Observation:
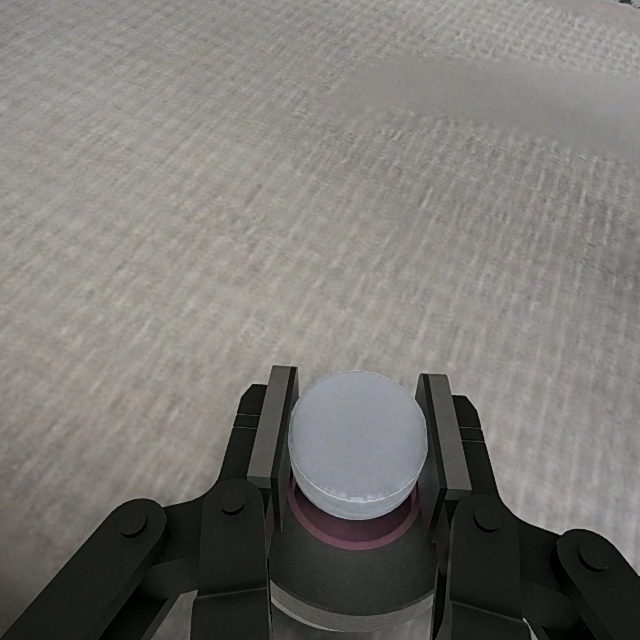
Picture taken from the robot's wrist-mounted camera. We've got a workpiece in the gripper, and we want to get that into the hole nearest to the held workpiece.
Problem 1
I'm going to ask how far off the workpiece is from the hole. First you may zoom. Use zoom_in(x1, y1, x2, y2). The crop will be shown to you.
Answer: zoom_in(230, 350, 460, 580)
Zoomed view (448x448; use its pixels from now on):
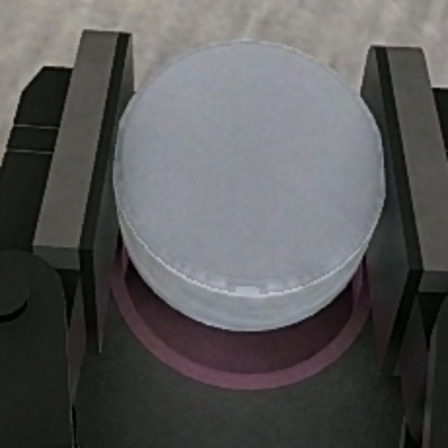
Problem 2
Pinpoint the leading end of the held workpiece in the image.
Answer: [243, 204]
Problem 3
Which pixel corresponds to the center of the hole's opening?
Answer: [241, 253]
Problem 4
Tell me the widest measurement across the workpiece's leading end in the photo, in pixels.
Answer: 251
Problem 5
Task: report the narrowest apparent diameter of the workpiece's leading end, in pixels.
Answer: 237
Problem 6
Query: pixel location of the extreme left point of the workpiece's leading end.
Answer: [120, 188]
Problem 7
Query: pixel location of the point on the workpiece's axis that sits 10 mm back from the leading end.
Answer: [246, 175]
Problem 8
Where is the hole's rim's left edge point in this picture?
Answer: [123, 237]
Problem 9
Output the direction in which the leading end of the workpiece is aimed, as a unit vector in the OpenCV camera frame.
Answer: [0.01, 0.60, 0.80]
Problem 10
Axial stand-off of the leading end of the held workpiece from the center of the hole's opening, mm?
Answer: 14.2 mm
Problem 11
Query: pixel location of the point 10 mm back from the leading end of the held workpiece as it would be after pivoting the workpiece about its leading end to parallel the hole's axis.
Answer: [247, 162]
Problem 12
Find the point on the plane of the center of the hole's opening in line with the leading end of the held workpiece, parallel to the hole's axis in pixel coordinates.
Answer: [237, 256]
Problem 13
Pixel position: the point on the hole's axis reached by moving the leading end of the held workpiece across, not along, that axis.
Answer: [247, 201]
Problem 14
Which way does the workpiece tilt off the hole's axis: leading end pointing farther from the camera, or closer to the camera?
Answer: Farther
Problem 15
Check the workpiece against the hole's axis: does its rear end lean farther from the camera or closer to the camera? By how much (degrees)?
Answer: 10° closer
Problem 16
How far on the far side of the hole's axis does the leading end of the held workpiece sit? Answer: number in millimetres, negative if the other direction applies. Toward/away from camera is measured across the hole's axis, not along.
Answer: -0.6
